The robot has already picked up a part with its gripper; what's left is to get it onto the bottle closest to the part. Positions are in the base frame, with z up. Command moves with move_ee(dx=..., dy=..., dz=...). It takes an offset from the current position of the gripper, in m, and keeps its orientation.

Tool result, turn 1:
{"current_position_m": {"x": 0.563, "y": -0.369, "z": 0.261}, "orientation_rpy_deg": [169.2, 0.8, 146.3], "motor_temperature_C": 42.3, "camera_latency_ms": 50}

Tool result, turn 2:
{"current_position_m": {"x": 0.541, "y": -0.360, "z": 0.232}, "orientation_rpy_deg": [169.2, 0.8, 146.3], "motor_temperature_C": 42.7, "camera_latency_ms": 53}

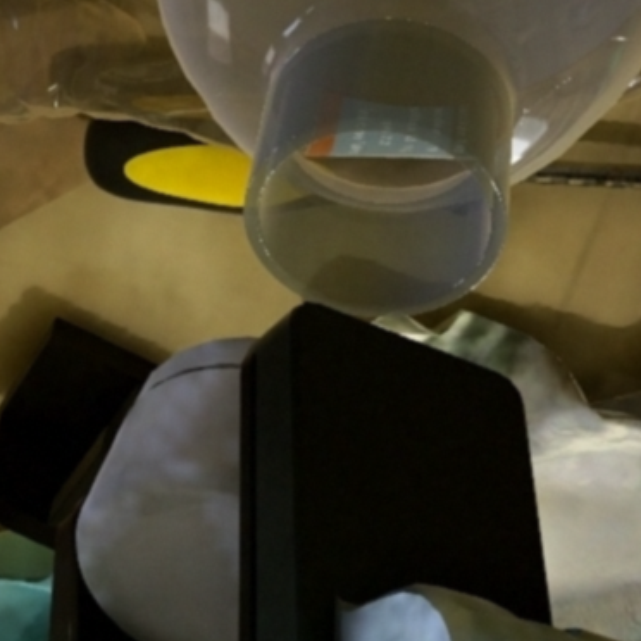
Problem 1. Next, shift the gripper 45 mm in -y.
move_ee(dx=0.000, dy=-0.045, dz=0.000)
